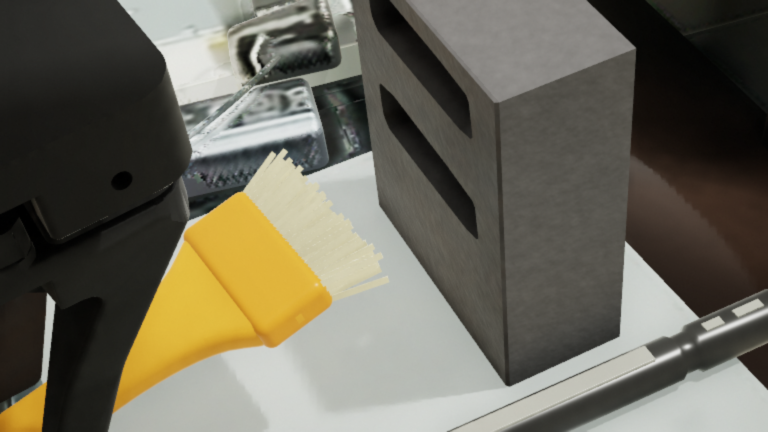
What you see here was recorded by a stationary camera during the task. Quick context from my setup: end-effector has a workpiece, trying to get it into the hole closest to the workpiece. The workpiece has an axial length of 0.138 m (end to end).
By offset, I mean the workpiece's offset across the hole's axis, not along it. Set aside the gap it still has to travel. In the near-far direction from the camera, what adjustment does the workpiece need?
Move it farther from the camera.
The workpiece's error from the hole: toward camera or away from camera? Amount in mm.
Toward camera, 1.9 mm.
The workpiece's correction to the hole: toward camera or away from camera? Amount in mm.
Away from camera, 1.9 mm.
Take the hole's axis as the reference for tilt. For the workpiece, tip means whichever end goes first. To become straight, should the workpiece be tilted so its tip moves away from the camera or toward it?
It should be tilted so its tip moves away from the camera.
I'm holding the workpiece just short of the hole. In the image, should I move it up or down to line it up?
up
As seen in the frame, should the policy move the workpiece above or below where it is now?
Above
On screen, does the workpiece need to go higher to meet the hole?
Yes
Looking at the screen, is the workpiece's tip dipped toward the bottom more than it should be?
No
